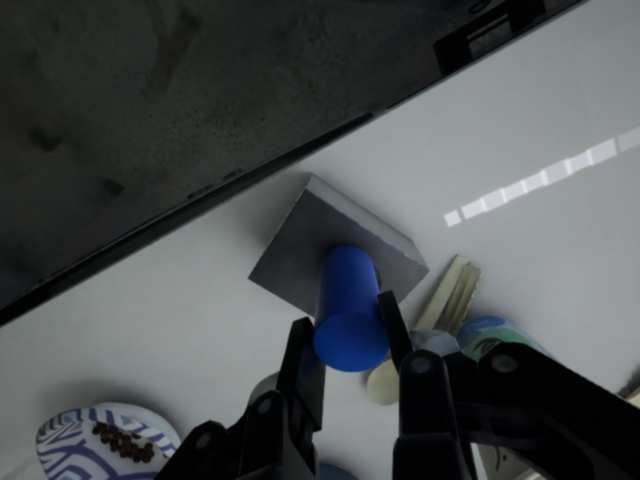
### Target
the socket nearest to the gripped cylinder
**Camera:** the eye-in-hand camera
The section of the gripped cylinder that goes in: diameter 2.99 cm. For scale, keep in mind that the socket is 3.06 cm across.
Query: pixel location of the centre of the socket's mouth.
[355, 283]

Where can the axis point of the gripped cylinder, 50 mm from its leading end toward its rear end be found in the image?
[349, 328]

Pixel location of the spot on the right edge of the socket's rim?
[382, 281]

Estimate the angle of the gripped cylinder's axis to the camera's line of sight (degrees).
29°

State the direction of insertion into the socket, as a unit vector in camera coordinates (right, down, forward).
[0.07, -0.37, 0.93]

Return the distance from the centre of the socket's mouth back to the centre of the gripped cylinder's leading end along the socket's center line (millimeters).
3.6 mm

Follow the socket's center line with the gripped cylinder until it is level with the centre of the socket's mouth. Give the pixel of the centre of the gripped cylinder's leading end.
[346, 266]

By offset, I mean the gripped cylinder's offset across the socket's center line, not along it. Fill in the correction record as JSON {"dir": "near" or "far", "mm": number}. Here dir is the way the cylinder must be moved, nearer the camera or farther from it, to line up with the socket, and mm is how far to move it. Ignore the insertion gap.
{"dir": "far", "mm": 10.9}

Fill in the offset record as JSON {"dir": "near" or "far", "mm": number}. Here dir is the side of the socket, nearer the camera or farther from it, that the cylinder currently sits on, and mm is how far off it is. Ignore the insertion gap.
{"dir": "near", "mm": 10.9}

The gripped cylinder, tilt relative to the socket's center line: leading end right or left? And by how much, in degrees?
0°

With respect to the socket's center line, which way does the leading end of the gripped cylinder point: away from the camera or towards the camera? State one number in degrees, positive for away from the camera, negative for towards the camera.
-1

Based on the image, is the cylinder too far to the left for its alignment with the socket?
Yes

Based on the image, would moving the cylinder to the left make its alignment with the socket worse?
Yes
